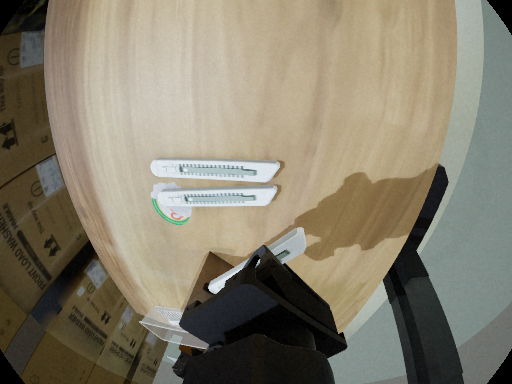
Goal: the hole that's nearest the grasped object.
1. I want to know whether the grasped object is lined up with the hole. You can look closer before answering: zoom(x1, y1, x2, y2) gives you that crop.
zoom(160, 240, 260, 340)
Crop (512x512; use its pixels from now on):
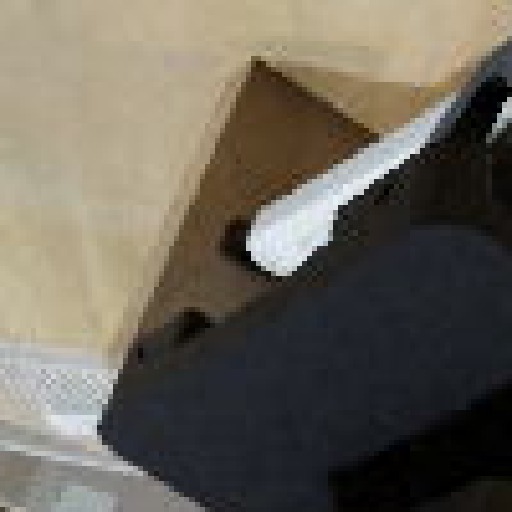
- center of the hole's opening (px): (266, 256)
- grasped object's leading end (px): (271, 253)
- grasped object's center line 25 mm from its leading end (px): (325, 226)
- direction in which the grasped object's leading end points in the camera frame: [-0.66, 0.58, 0.47]
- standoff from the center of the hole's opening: 6.1 mm
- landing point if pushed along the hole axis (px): (260, 260)
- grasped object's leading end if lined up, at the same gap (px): (277, 249)

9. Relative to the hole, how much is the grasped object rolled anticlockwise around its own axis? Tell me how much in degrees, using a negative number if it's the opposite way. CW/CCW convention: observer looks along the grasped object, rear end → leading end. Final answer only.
1

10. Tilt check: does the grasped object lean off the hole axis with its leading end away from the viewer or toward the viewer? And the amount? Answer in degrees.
0°
